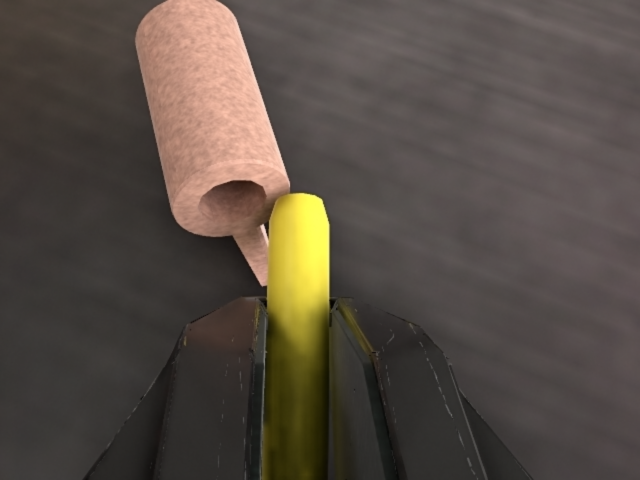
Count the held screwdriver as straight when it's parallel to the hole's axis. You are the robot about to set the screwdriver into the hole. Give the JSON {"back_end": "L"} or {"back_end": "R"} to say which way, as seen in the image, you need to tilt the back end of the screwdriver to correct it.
{"back_end": "R"}

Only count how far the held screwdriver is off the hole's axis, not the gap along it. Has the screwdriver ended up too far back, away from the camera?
Yes

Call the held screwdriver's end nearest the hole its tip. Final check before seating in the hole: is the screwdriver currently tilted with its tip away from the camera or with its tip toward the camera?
It is tilted with its tip 11° toward the camera.

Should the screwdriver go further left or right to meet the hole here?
left

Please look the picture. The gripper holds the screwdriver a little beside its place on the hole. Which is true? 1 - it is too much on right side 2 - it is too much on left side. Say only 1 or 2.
1

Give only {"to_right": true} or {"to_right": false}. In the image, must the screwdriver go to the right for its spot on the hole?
{"to_right": false}
